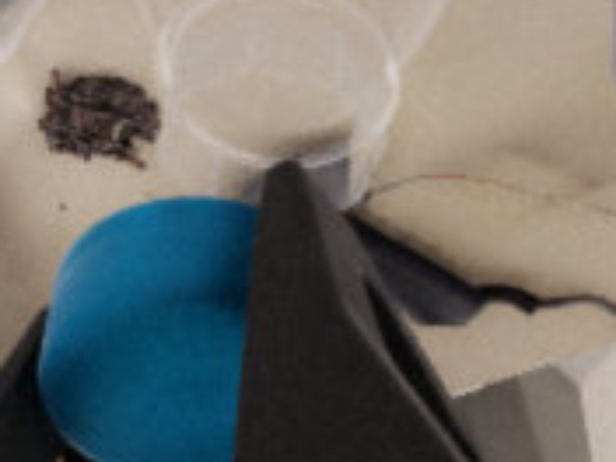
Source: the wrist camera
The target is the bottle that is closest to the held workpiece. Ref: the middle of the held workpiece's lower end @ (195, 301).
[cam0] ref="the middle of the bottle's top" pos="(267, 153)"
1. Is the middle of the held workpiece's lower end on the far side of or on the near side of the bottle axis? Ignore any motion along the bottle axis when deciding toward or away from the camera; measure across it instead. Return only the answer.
Far side
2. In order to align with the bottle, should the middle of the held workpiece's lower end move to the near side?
Yes
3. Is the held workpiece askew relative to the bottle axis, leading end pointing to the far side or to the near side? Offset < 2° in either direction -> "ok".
Far side
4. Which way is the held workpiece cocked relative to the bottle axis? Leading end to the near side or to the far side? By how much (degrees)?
9° to the far side
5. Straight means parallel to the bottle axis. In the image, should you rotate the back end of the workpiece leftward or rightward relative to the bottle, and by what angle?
Leftward, 6°
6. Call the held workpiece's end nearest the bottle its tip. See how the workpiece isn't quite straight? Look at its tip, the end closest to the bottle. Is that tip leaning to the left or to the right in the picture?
Left
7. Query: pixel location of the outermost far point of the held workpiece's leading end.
(186, 390)
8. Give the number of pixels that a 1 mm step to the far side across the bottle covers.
6.0
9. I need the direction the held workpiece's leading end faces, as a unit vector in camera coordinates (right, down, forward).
[-0.01, -0.60, 0.80]
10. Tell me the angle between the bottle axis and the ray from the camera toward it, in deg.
46
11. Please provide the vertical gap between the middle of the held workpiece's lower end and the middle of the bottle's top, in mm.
13
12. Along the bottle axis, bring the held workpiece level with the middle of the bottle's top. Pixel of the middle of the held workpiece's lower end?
(209, 218)
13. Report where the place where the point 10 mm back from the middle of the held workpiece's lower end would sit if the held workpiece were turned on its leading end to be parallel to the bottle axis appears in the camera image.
(182, 376)
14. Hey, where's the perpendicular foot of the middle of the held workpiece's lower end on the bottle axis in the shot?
(257, 238)
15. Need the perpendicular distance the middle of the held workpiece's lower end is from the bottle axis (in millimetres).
14
